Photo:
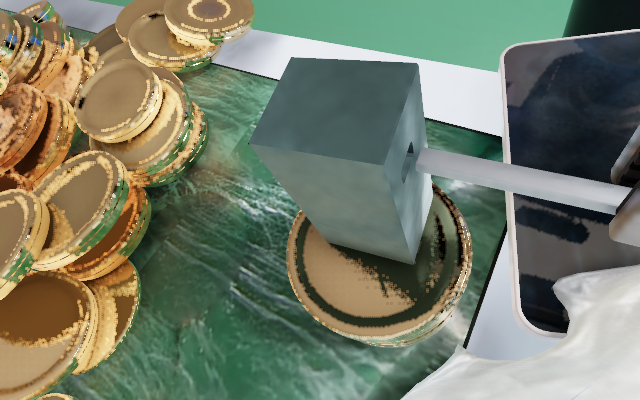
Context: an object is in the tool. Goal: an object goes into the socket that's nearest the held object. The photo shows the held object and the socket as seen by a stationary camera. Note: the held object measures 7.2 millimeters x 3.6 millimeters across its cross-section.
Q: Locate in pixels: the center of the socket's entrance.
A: [407, 162]

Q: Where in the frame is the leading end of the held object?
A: [418, 158]

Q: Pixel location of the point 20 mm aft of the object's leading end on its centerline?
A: [493, 174]

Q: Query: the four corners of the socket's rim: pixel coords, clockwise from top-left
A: [411, 138], [414, 153], [403, 186], [400, 172]

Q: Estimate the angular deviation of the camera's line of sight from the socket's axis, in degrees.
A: 76.9

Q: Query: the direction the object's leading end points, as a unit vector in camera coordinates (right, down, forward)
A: [-0.90, -0.25, 0.37]

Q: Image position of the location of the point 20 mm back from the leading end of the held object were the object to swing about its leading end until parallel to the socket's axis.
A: [494, 170]

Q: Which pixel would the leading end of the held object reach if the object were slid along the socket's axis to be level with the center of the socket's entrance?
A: [412, 157]

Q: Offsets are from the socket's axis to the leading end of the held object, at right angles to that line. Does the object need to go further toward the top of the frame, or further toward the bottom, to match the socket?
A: Further toward the bottom

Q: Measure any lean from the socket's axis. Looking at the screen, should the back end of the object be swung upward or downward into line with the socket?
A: upward

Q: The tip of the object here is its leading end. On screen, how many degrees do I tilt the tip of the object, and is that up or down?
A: 3.2°, down

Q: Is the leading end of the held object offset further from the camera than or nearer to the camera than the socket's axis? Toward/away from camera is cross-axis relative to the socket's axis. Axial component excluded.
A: further

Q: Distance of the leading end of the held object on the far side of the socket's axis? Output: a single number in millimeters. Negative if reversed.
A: 4.3

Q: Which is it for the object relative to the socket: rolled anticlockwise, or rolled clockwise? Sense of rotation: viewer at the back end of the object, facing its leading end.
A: clockwise

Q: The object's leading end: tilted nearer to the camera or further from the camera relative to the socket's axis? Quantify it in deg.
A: 2.7° nearer

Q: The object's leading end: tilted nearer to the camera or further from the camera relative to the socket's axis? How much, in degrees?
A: 2.7° nearer
